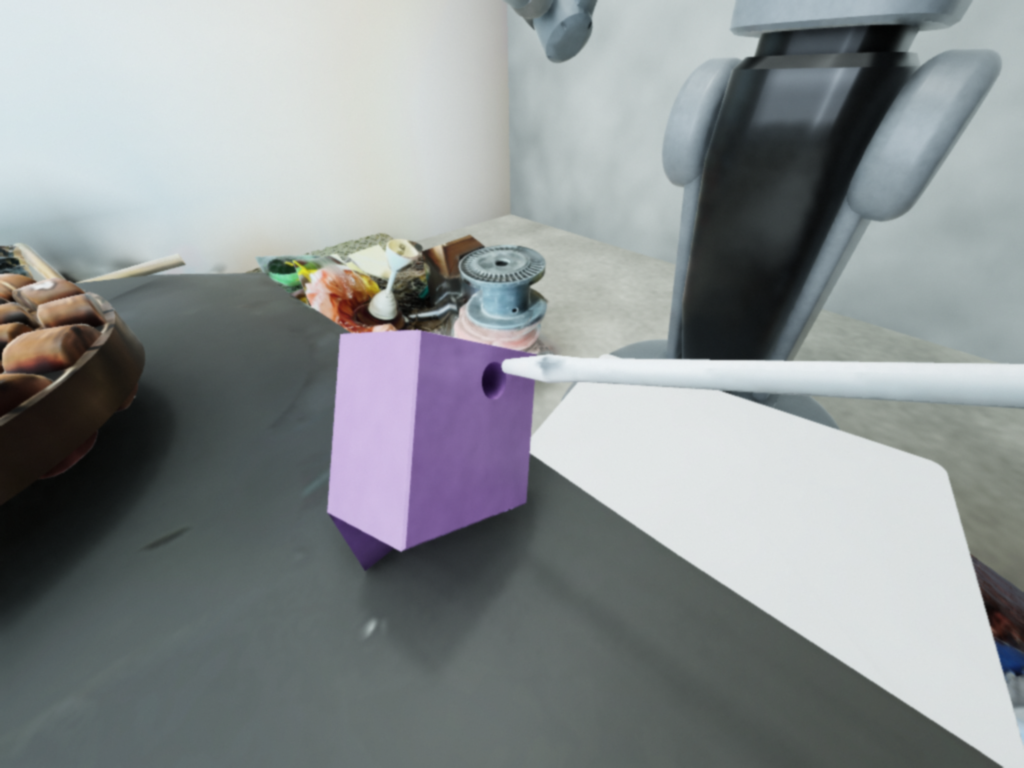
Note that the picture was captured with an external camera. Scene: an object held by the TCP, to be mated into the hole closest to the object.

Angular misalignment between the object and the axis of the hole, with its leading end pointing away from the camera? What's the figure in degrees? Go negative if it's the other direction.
4
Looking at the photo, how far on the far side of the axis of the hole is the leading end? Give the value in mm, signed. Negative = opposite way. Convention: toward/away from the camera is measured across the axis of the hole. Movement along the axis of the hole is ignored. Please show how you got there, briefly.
Leading end at (506, 366), hole at (494, 380)
Gap along the axis ≈ 4.1 mm
Pushed straight in, it lands at (491, 365)
Its miss has a component of 3.4 px towards the camera
Scale that way ≈ 2.83 px/mm
Offset = 3.4 / 2.83 = 1.2 mm
So: -1.2
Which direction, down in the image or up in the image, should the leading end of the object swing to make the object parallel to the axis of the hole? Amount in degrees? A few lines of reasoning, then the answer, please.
Leading end at (506, 366)
50 mm back along its center line: (796, 374)
If it were straight, that would be at (796, 375)
The difference has a component of 0.1 px down in the image
At about 7.56 px/mm, that's 0.1 / 7.56 = 0.0 mm
Its tail end leans asin(0.0 / 50) = 0° that way
So: 0 deg
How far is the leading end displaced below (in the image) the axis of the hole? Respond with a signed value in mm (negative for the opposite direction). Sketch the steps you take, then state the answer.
Leading end at (506, 366), hole at (494, 380)
Gap along the axis ≈ 4.1 mm
Pushed straight in, it lands at (491, 365)
Its miss has a component of 14.7 px up in the image
Scale that way ≈ 4.42 px/mm
Offset = 14.7 / 4.42 = 3.3 mm
So: -3.3
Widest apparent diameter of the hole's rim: 38 px
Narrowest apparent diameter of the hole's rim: 24 px
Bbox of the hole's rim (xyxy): [481, 361, 506, 399]
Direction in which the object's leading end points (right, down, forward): [-0.76, -0.05, 0.65]
